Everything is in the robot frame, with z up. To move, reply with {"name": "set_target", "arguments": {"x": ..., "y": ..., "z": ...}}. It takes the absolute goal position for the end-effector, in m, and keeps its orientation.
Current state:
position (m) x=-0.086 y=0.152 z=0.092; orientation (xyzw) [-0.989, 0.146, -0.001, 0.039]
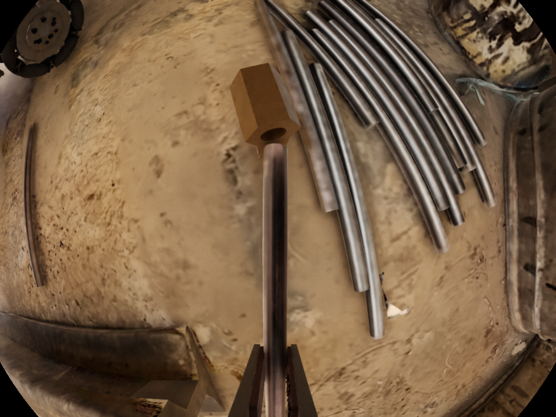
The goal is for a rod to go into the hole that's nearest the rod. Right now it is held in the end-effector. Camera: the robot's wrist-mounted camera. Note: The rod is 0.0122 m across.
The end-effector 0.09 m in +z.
{"name": "set_target", "arguments": {"x": -0.086, "y": 0.152, "z": 0.182}}
